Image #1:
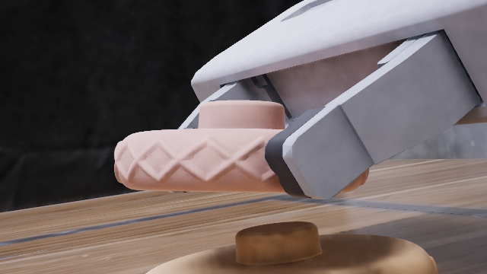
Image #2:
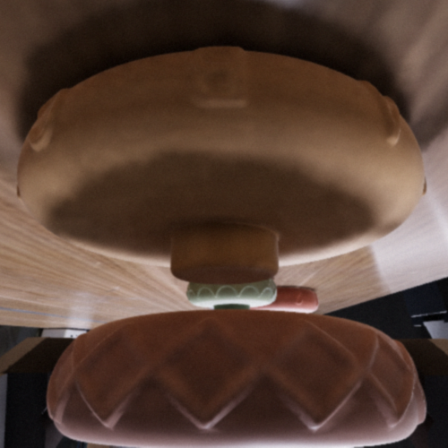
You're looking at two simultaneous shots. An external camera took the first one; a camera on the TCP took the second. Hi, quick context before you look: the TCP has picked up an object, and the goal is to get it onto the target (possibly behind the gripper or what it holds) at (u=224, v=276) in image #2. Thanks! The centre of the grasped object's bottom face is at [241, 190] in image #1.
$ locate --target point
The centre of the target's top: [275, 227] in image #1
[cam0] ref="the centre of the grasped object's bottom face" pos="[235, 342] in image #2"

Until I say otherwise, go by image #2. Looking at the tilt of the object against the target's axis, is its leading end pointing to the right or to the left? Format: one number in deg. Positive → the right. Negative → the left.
1

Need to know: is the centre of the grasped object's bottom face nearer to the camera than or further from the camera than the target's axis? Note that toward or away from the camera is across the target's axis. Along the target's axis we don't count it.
further

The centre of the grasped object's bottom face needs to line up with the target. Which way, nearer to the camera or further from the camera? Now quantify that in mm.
11.4 mm nearer

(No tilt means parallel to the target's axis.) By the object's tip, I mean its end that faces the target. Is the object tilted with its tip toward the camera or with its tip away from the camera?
It's tilted 9° with its tip away from the camera.
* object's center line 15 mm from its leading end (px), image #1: [241, 141]
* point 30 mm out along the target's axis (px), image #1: [264, 132]
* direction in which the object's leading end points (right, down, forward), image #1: [-0.01, 1.00, -0.05]
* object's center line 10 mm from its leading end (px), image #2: [235, 393]
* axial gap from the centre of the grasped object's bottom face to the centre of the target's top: 13.4 mm
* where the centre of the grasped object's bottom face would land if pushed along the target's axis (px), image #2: [234, 284]
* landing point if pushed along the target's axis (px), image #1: [246, 234]

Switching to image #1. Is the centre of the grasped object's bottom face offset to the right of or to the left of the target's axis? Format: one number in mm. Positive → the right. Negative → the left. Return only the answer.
-9.2

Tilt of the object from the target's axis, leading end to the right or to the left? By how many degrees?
7° left

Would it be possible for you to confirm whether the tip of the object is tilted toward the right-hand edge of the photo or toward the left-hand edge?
It is tilted toward the left-hand edge.
